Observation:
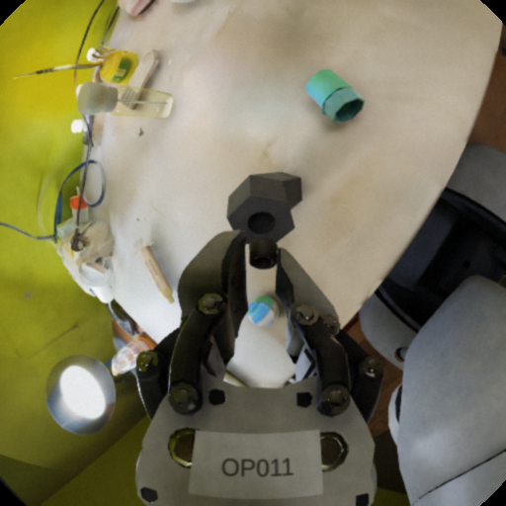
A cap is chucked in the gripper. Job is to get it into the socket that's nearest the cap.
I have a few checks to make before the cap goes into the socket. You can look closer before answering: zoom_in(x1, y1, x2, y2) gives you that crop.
zoom_in(210, 190, 310, 290)
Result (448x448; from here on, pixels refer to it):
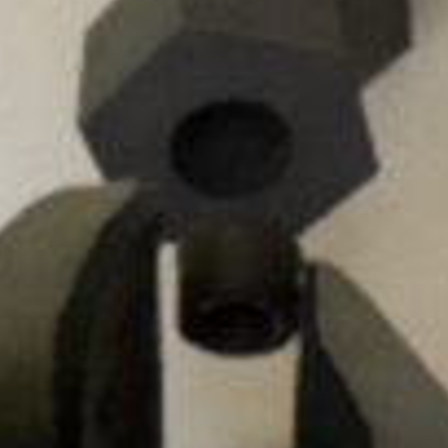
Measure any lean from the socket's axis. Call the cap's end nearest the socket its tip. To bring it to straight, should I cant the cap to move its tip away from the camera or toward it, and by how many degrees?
Tip away from the camera, 7°
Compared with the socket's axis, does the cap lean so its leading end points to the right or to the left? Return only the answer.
right
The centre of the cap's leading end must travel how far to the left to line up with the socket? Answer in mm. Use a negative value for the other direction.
0
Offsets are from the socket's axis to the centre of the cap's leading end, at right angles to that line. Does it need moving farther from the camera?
No.
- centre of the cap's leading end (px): (238, 254)
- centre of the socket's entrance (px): (232, 151)
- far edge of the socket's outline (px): (236, 199)
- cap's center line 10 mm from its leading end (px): (237, 319)
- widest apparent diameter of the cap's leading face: 127 px
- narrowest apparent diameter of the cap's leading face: 80 px
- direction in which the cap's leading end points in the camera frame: [0.05, -0.80, 0.60]
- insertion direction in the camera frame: [-0.03, -0.71, 0.70]
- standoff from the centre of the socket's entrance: 15 mm
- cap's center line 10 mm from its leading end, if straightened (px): (243, 312)
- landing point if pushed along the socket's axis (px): (232, 180)
